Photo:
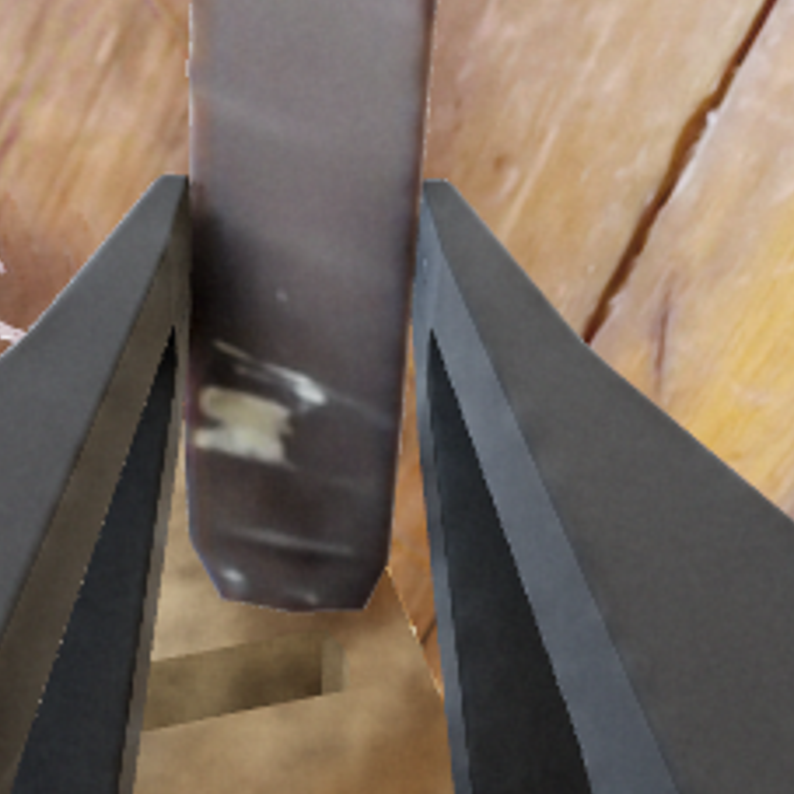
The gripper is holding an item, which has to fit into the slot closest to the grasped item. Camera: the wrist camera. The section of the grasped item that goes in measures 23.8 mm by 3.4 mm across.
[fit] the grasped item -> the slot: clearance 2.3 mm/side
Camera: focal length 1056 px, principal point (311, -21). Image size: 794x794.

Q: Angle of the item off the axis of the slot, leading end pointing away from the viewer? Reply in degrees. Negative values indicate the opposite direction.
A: 0
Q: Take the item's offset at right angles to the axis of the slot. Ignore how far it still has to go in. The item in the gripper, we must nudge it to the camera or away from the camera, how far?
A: To the camera, 7.2 mm.
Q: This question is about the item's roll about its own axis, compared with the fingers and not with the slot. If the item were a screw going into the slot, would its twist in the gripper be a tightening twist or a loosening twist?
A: It would be a tightening twist of 10 degrees.
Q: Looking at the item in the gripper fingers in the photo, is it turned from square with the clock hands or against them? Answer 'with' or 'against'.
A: with
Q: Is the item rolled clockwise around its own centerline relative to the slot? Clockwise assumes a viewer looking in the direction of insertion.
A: Yes
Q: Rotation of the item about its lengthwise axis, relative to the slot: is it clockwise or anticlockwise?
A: Clockwise
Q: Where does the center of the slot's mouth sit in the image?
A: (220, 680)
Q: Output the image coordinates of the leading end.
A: (281, 604)
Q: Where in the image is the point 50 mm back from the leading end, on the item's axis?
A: (297, 202)
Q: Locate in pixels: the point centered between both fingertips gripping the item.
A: (303, 221)
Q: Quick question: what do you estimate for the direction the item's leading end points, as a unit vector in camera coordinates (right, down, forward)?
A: [-0.04, 0.97, 0.25]
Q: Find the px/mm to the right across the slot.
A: 9.3
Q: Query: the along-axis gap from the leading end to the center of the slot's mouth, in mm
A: 3.0 mm
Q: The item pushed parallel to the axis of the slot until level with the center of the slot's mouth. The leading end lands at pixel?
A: (280, 625)
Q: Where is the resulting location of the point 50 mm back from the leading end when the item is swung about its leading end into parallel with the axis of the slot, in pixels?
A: (297, 202)
